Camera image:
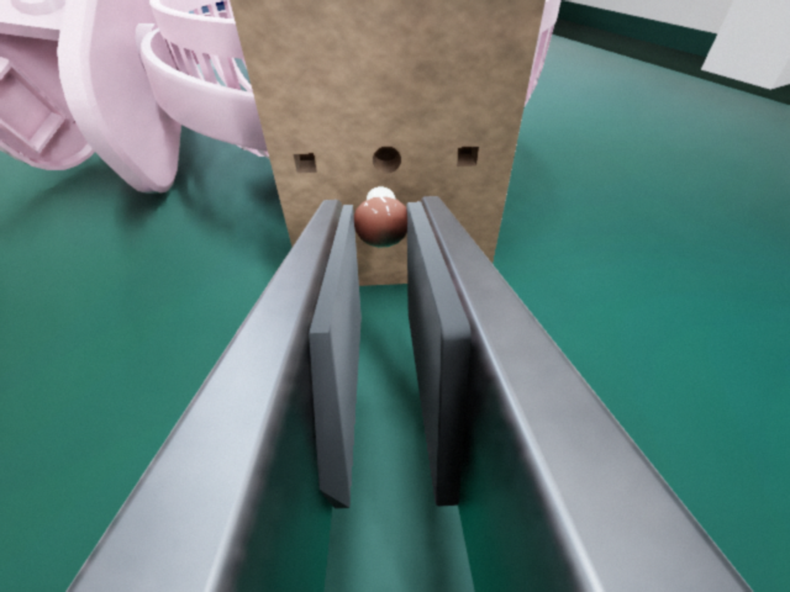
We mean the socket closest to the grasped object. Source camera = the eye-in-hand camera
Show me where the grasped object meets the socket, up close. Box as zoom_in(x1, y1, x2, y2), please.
zoom_in(320, 110, 450, 240)
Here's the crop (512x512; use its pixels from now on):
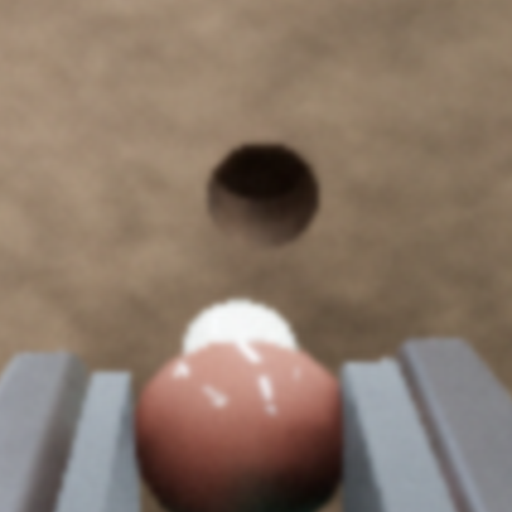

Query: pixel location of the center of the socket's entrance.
(262, 197)

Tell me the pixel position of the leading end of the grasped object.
(239, 353)

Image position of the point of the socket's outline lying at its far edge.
(265, 249)

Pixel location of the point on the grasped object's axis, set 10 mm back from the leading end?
(243, 448)

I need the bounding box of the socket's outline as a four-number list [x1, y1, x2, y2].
[206, 142, 318, 249]

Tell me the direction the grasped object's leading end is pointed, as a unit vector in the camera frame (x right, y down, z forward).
[-0.05, -0.70, 0.71]

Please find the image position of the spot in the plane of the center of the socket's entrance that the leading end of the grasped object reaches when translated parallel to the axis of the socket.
(232, 199)

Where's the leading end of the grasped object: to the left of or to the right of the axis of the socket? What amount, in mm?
2.1 mm left

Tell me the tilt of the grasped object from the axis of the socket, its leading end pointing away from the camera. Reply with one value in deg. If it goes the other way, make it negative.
1
